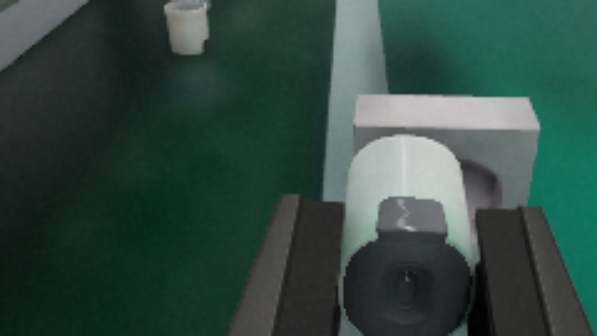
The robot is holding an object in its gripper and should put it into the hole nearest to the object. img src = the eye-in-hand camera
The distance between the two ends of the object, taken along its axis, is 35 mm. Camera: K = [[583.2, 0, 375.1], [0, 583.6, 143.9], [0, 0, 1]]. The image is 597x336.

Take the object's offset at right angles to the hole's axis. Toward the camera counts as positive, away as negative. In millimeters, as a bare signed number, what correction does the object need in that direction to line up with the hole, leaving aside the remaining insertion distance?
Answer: -17.0

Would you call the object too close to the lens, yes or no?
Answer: Yes

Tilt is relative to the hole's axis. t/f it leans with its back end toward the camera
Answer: true

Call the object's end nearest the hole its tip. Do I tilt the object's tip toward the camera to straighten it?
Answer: Yes.
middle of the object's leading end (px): (403, 190)
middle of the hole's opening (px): (450, 205)
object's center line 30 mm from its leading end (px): (406, 275)
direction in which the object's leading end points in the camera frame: [0.03, -0.48, 0.88]
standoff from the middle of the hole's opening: 15.0 mm
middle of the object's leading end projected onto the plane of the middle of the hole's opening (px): (403, 156)
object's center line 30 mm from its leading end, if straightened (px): (405, 280)
